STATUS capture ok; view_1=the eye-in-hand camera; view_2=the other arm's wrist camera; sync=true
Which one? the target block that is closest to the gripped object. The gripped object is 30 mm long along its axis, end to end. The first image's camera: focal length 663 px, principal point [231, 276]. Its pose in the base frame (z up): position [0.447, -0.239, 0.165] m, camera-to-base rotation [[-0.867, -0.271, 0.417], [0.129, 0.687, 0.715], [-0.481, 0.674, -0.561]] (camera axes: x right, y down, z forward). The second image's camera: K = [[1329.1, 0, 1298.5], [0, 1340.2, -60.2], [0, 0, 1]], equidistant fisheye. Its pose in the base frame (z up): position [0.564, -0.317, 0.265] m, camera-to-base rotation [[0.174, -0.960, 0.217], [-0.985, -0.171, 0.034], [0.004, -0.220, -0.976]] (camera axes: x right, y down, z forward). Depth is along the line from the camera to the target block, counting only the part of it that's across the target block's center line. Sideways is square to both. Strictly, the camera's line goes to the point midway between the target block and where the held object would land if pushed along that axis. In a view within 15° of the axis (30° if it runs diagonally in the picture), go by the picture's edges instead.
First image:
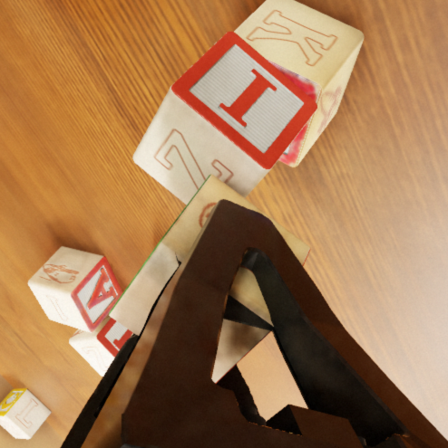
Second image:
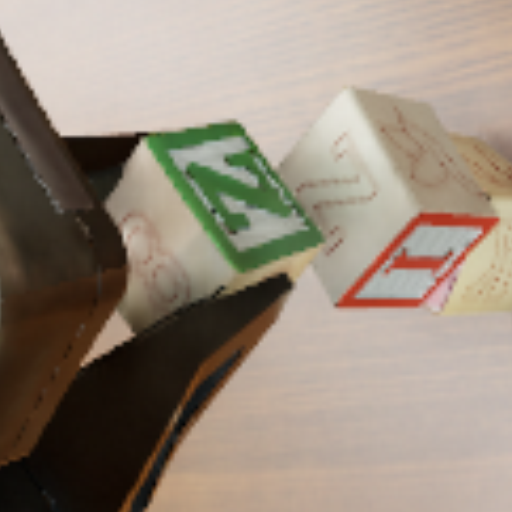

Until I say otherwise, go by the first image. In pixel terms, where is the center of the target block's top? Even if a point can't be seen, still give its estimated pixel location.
[194, 165]
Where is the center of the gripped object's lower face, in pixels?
[232, 245]
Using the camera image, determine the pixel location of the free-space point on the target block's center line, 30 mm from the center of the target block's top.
[125, 243]
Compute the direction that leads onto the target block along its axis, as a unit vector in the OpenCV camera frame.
[0.48, -0.67, 0.56]
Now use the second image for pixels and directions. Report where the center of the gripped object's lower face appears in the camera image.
[245, 230]
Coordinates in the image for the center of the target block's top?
[336, 197]
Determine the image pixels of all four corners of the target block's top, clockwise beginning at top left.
[345, 83], [419, 213], [332, 311], [262, 181]
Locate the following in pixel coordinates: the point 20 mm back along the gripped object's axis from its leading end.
[184, 249]
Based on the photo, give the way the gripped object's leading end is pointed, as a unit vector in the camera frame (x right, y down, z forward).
[-0.13, 0.01, 0.99]
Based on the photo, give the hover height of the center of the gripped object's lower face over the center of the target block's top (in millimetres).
6.1
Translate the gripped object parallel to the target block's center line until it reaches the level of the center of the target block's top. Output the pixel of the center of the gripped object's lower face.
[265, 231]
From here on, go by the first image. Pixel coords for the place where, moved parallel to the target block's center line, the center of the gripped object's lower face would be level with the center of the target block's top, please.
[243, 229]
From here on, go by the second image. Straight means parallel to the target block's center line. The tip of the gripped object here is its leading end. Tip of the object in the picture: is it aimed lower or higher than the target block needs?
higher
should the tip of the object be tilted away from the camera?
no
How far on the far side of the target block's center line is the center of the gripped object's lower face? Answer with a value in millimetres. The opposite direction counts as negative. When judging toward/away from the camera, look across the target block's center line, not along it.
+19.9
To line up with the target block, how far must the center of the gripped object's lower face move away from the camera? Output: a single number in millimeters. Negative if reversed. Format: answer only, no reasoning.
-19.9
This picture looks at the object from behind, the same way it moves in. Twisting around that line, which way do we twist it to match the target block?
Clockwise.
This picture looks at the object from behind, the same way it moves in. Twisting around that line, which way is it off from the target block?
Counterclockwise.
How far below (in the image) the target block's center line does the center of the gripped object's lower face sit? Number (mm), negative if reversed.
+7.6
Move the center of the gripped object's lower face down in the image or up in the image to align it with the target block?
up
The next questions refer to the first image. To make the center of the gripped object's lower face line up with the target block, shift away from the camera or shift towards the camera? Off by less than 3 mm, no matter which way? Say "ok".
towards
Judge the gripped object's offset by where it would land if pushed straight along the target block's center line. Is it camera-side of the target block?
No.
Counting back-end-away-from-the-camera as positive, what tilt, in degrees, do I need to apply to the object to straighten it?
14 degrees
